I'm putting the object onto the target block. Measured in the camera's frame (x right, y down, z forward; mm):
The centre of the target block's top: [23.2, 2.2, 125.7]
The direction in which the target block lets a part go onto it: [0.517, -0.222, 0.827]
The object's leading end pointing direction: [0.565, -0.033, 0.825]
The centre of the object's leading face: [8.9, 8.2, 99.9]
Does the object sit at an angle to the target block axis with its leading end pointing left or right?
right
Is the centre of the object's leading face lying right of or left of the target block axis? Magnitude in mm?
1.4 mm right
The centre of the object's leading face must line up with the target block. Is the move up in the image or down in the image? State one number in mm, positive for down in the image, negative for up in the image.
0.9
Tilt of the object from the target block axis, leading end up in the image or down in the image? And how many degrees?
10° down
